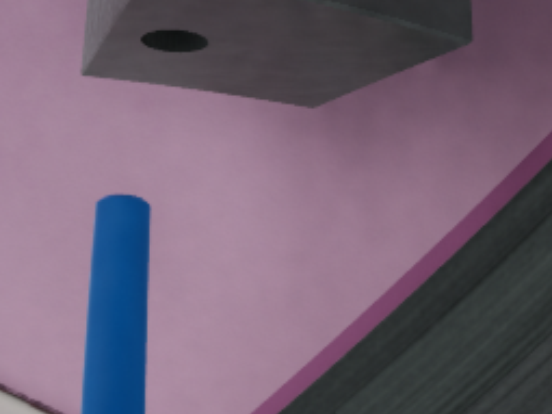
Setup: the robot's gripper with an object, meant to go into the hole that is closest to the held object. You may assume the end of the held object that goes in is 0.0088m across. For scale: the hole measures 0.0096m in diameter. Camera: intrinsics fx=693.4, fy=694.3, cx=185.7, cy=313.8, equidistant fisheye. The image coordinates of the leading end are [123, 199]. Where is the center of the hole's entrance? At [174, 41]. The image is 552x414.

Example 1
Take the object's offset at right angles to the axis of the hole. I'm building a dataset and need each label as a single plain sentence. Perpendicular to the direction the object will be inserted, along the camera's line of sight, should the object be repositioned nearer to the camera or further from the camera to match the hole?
It should be repositioned nearer to the camera.

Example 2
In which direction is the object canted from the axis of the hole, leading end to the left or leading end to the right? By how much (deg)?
0.3° left

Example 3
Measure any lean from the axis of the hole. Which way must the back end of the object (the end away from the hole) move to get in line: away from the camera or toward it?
Away from the camera

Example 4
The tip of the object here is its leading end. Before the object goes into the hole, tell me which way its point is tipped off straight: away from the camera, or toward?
Away

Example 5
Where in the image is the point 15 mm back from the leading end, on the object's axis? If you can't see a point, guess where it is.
[117, 306]

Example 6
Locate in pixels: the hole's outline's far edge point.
[173, 52]

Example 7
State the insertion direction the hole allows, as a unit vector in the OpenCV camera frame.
[0.05, -1.00, -0.05]

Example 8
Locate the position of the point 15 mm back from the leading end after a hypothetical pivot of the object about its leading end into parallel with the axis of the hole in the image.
[117, 306]

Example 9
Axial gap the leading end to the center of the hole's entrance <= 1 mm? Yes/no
no

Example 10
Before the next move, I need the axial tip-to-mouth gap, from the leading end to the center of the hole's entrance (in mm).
23.2

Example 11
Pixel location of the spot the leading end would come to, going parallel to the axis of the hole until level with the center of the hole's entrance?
[133, 43]

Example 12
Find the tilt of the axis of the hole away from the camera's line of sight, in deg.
70.3

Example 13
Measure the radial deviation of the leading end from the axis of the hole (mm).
6.1

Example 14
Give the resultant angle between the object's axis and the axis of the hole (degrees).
8.8
